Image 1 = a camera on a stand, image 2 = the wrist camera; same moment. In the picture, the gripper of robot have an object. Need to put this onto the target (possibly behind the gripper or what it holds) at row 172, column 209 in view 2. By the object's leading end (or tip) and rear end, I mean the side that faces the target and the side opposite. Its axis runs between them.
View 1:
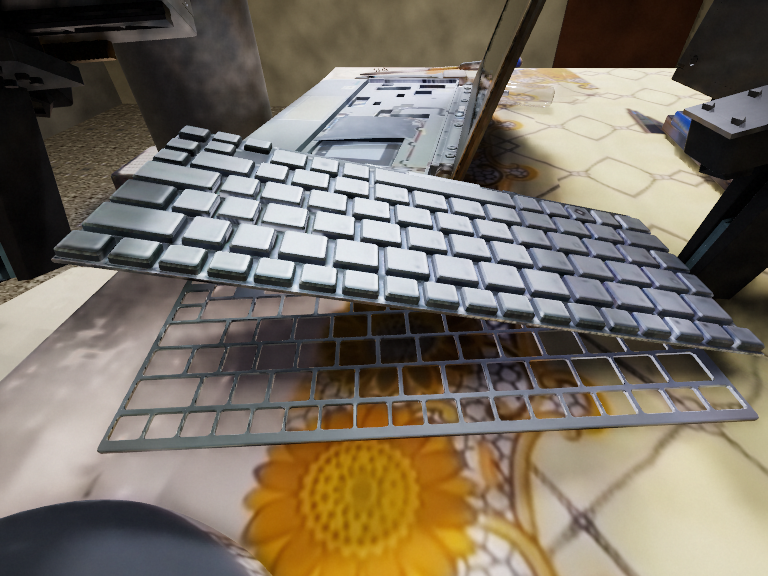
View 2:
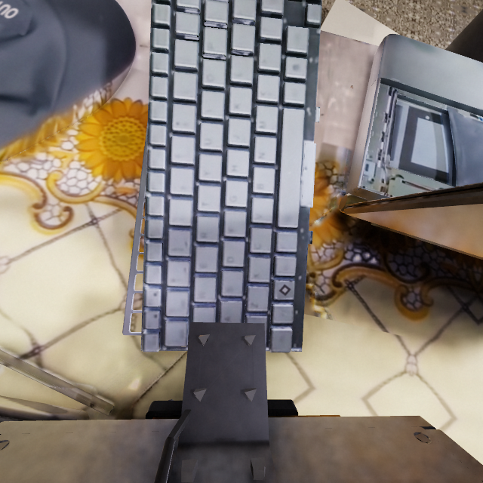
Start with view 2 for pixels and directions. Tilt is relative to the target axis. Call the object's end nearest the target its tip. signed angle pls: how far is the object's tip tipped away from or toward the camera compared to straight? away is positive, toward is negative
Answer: +14°
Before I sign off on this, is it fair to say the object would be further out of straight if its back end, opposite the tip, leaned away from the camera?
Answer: No
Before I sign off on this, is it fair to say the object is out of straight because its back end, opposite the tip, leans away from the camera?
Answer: No
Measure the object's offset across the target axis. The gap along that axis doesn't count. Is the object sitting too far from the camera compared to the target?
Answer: No
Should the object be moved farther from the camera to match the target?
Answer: Yes
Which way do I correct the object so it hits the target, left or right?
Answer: left
